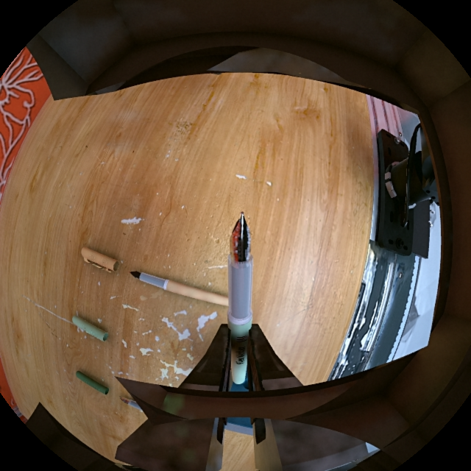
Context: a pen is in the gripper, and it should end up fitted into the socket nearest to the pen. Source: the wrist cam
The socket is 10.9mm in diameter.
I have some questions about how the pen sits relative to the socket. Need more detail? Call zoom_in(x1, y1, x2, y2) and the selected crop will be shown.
zoom_in(190, 340, 290, 440)
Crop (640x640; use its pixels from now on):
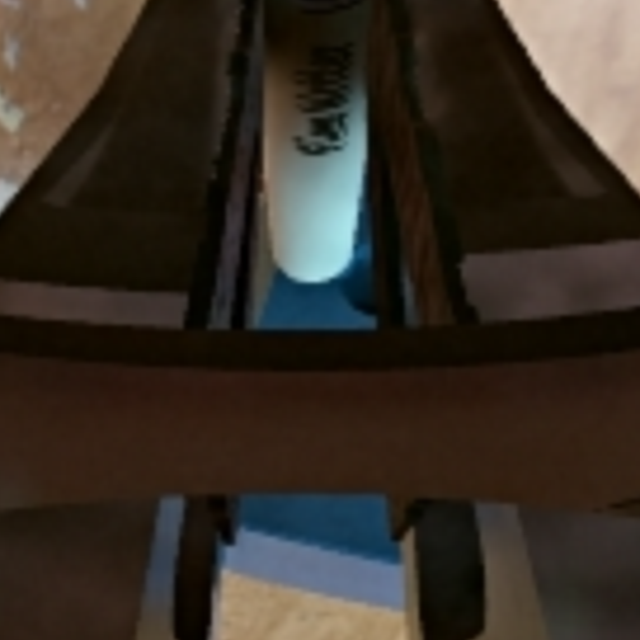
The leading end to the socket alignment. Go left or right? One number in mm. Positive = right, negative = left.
9.1
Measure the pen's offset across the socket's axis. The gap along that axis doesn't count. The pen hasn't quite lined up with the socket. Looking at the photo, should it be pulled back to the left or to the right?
It should be pulled back to the right.
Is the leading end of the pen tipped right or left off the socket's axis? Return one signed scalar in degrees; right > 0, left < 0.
3
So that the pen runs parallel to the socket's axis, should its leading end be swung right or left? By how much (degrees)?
left, 3°
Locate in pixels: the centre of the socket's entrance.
[383, 279]
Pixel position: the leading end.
[312, 251]
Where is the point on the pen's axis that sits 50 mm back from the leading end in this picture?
[316, 47]
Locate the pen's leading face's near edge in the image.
[302, 284]
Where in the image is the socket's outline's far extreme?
[392, 241]
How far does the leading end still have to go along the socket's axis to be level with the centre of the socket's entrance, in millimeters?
4.4 mm
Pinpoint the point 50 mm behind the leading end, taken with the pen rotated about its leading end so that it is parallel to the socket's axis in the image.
[349, 54]
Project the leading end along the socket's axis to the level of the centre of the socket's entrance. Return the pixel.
[309, 263]
